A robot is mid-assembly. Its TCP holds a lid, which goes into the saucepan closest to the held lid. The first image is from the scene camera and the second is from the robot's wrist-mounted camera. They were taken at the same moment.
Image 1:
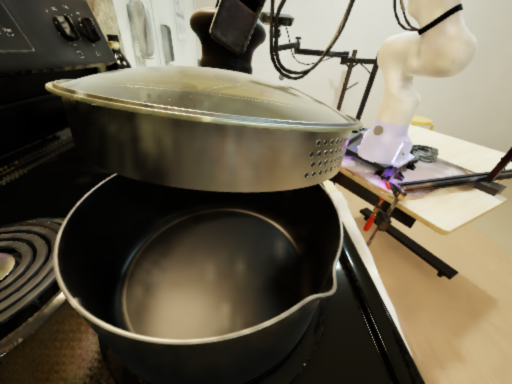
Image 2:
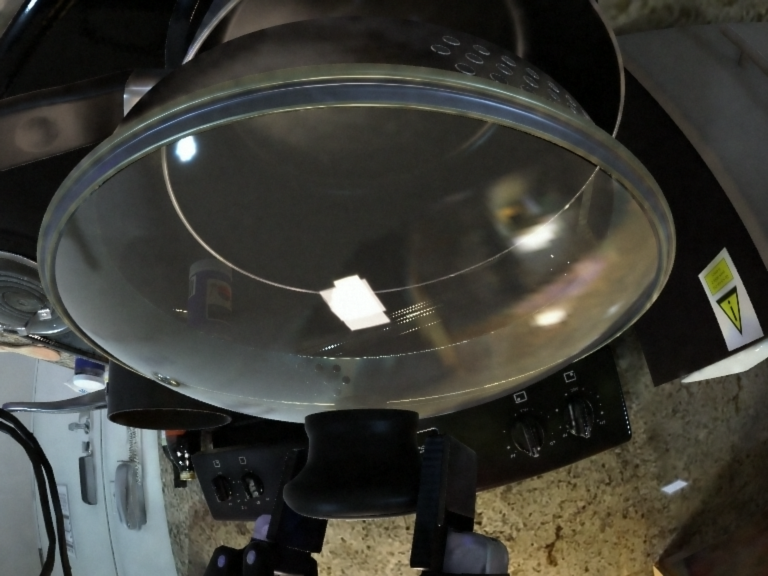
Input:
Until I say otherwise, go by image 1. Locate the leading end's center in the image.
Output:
[222, 139]

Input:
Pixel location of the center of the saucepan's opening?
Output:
[215, 199]

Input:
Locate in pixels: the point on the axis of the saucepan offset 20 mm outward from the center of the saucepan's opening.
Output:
[214, 178]

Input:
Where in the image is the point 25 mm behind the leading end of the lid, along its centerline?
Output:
[224, 109]

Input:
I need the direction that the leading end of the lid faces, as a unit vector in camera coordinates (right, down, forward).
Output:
[-0.13, 0.89, 0.44]

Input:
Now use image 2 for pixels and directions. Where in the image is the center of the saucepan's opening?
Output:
[417, 177]

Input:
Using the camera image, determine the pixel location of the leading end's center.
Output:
[356, 280]

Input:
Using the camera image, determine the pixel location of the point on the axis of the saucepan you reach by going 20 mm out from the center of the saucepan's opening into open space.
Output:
[431, 212]

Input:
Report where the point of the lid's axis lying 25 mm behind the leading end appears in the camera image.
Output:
[358, 342]

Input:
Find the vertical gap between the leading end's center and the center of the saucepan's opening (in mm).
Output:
38.5 mm

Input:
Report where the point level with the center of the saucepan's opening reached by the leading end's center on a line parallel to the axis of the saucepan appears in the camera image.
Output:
[341, 205]

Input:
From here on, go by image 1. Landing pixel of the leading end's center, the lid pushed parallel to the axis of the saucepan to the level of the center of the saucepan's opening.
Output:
[223, 178]

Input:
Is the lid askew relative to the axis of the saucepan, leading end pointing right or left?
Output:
left

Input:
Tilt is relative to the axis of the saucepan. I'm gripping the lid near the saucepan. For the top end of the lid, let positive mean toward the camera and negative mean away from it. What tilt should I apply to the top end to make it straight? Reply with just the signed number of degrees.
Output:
7.3

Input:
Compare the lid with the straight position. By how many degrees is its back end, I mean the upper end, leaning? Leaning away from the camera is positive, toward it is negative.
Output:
+7.3°

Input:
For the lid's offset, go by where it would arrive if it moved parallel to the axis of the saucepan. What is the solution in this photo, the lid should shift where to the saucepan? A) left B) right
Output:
A

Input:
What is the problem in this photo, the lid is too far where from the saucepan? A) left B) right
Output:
B

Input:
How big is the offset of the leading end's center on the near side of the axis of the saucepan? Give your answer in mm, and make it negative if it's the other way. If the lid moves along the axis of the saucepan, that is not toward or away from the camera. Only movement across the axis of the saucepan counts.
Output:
-34.2

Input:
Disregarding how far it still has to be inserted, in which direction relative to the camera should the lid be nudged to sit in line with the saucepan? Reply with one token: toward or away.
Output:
toward
